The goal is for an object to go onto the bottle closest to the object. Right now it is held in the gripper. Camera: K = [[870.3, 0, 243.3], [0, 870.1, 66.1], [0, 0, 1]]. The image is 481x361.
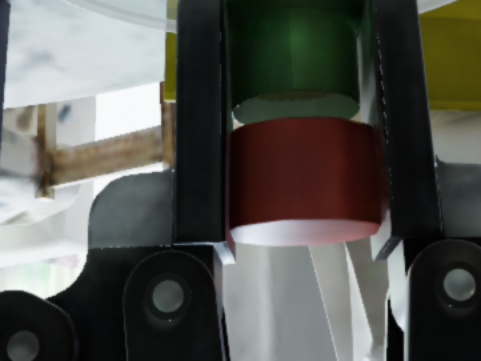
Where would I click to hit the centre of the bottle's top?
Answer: [295, 112]
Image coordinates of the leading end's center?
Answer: [299, 138]
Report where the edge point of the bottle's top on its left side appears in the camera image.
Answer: [230, 116]
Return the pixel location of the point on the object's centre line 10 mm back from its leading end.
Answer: [303, 204]
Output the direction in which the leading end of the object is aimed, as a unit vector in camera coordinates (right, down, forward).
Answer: [-0.03, -0.94, 0.35]
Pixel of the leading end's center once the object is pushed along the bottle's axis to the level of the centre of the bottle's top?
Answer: [297, 104]
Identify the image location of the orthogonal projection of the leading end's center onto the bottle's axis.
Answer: [297, 145]
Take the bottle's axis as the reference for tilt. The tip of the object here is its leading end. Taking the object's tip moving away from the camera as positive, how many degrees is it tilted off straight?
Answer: -2°
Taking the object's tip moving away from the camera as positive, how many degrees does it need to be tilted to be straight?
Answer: 2°
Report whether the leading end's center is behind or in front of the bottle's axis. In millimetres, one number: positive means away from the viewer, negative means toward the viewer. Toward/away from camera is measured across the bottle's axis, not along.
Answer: -3.8
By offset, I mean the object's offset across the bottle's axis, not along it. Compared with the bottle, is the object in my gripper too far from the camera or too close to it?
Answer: It's too close to the camera.
